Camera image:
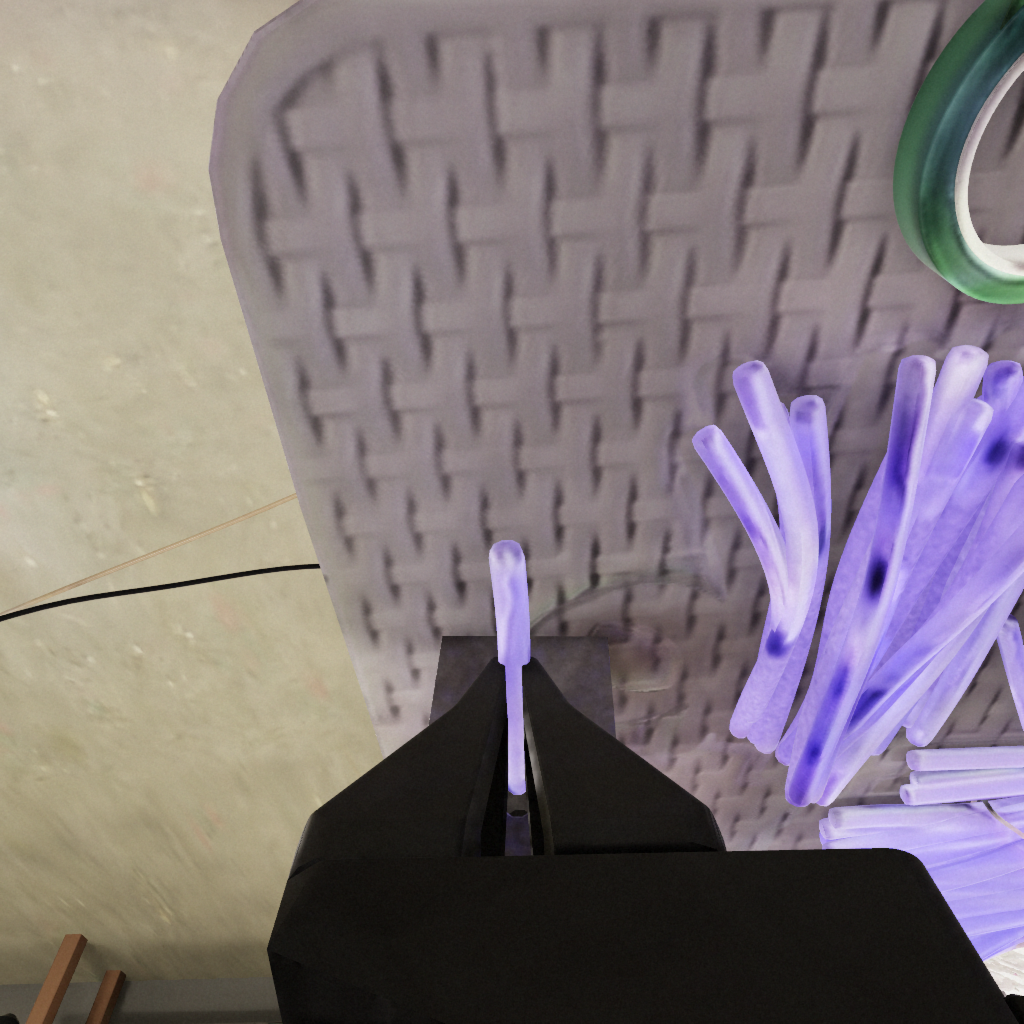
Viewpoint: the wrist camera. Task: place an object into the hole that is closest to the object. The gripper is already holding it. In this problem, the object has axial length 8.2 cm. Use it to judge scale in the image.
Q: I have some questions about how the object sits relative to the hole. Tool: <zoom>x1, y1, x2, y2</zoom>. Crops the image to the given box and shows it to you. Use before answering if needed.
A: <zoom>470, 690, 600, 820</zoom>
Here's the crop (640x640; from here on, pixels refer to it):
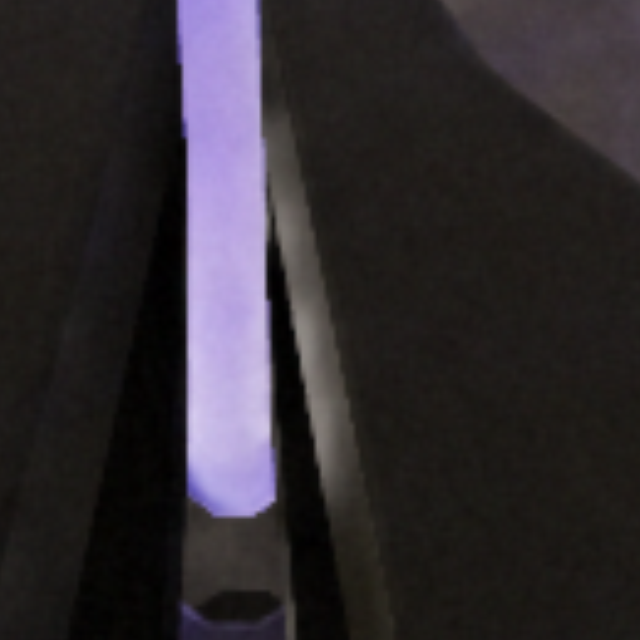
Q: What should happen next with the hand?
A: Shift the object 2.7 mm closer to the camera. Then push it straight in.
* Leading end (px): (235, 471)
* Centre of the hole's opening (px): (235, 549)
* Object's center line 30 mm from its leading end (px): (218, 127)
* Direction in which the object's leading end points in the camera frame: [0.03, 0.78, 0.62]
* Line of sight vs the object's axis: 30 deg
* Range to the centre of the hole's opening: 19.7 cm
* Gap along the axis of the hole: 2.9 mm
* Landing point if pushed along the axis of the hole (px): (237, 501)
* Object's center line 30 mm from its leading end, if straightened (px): (212, 129)
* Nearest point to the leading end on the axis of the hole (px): (233, 519)
